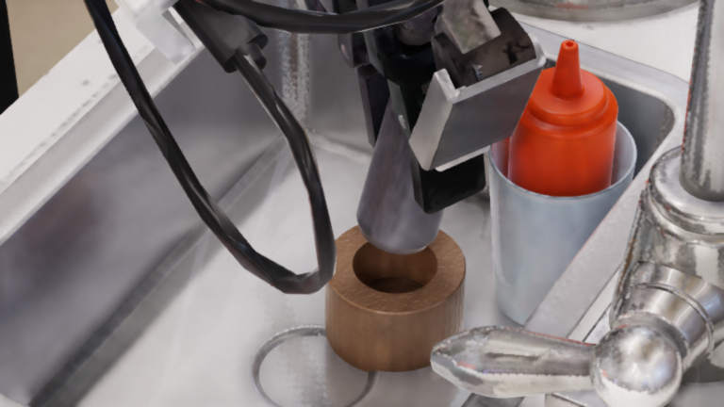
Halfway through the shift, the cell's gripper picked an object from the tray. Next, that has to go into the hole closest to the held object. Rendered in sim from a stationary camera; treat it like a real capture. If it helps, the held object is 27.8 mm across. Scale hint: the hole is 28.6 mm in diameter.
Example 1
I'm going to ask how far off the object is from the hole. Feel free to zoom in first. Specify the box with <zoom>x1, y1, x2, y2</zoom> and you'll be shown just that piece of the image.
<zoom>270, 140, 490, 360</zoom>
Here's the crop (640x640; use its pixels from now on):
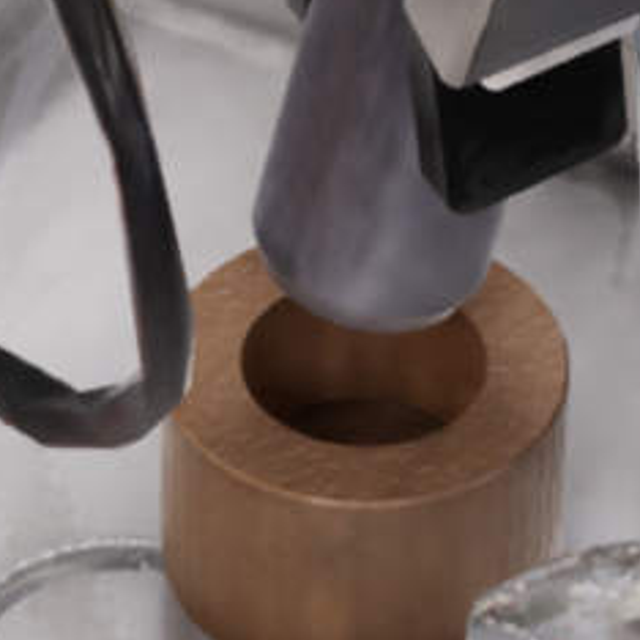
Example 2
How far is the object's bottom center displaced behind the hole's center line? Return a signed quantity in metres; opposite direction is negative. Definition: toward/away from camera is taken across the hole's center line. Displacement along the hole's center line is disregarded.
+0.004
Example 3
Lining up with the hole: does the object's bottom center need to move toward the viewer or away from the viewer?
toward
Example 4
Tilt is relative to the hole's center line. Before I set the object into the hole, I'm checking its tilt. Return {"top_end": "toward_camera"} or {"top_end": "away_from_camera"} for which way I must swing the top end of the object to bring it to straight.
{"top_end": "toward_camera"}
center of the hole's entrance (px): (364,360)
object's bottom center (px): (361,266)
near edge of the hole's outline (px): (362,446)
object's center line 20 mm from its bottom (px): (402,129)
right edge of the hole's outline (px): (488,362)
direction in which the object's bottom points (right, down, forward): [-0.22, 0.78, 0.59]
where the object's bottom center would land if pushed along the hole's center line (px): (360,335)
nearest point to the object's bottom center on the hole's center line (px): (365,292)
